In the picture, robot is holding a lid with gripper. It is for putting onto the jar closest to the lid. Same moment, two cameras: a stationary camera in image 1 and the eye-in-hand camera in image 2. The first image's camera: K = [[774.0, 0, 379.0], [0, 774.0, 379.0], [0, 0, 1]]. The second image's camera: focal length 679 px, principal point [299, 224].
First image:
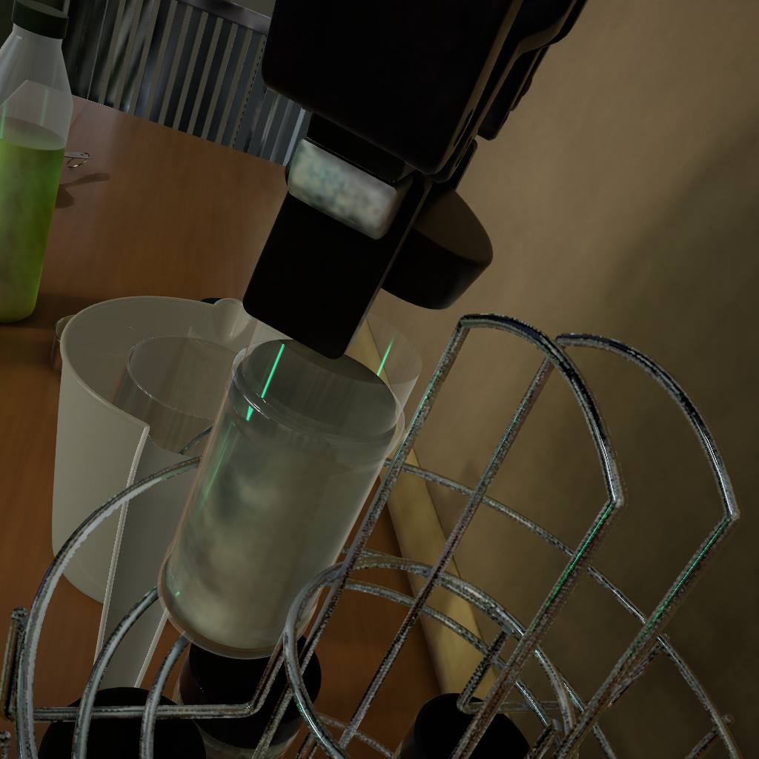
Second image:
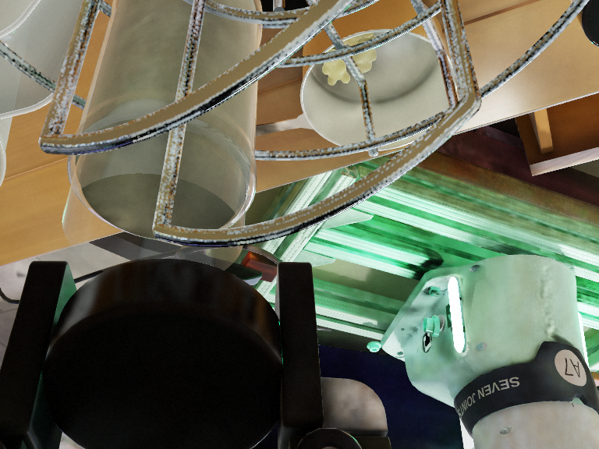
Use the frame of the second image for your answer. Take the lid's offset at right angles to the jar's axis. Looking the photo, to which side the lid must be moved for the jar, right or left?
Left
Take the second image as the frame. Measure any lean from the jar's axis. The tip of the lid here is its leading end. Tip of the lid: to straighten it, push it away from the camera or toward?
Toward
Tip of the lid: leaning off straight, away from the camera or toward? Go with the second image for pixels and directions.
Away
